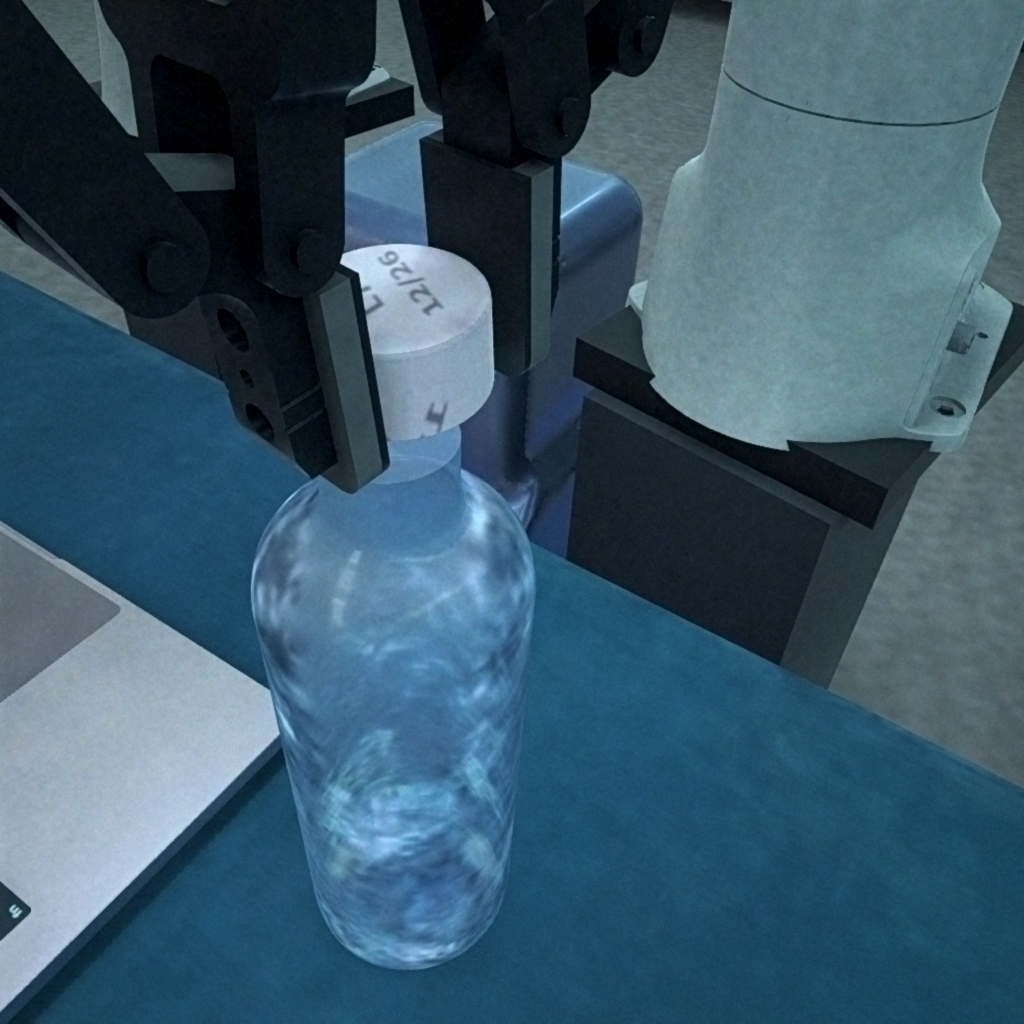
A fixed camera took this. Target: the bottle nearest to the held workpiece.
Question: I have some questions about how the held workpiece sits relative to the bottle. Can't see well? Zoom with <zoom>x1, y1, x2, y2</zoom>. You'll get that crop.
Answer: <zoom>310, 260, 600, 550</zoom>
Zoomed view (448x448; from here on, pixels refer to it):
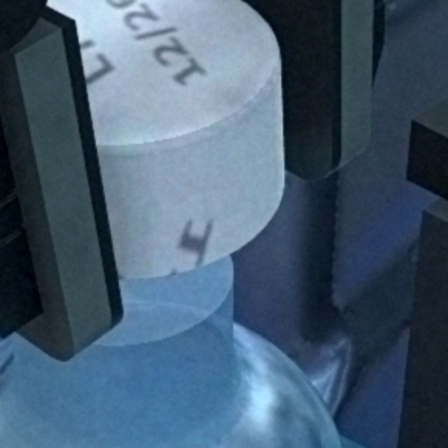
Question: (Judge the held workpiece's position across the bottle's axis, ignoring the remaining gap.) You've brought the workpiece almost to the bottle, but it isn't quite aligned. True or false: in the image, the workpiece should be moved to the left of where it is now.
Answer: True
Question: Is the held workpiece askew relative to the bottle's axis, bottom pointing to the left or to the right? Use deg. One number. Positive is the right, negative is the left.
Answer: 3
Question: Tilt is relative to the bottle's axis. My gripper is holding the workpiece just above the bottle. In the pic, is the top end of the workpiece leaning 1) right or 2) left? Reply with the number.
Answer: 2
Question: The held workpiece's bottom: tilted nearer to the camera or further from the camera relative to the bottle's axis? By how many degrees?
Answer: further, 3°
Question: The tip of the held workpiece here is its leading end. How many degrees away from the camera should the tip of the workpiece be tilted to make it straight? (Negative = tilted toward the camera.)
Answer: -3°
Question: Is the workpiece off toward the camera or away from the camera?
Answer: away from the camera
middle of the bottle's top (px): x=120, y=271
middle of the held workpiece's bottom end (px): x=138, y=184
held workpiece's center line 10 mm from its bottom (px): x=130, y=109
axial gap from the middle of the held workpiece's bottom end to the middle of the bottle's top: 10.7 mm
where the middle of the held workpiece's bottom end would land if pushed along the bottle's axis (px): x=143, y=262
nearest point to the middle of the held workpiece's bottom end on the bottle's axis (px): x=115, y=193
